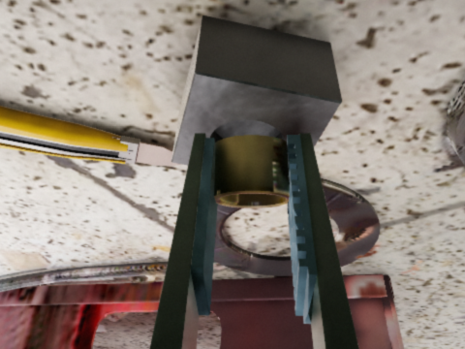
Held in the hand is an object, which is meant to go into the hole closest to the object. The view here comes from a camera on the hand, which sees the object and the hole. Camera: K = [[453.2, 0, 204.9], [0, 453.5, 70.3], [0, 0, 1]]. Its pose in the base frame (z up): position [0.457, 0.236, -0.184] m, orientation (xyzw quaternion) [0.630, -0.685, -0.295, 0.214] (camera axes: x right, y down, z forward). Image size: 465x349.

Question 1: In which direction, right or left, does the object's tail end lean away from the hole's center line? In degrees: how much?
right, 1°
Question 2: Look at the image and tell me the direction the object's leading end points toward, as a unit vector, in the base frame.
[0.34, 0.00, -0.94]
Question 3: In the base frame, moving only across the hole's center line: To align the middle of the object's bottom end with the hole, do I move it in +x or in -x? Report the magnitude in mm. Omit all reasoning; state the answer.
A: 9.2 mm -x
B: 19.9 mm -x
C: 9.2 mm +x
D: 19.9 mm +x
A
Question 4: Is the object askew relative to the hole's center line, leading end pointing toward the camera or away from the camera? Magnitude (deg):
toward, 20°
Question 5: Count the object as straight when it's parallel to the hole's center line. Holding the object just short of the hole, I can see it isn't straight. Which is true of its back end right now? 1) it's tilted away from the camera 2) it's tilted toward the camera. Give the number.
1
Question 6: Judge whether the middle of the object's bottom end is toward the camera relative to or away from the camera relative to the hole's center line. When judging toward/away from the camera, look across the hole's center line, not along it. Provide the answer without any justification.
toward
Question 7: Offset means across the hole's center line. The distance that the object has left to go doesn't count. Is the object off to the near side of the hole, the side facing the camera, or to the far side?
near
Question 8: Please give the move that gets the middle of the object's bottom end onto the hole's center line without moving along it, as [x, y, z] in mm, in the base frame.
[-9.2, 2.1, 0.0]
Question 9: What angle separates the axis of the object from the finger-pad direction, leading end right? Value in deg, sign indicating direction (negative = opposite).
0
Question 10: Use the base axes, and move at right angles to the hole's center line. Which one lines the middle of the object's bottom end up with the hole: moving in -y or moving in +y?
+y
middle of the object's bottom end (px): (251, 147)
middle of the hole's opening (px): (247, 144)
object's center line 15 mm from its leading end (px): (252, 193)
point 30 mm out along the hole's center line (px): (246, 220)
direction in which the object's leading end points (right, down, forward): [0.03, -0.88, 0.47]
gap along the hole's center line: 8.8 mm
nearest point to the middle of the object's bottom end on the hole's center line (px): (247, 164)
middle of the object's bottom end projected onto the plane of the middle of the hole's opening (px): (251, 127)
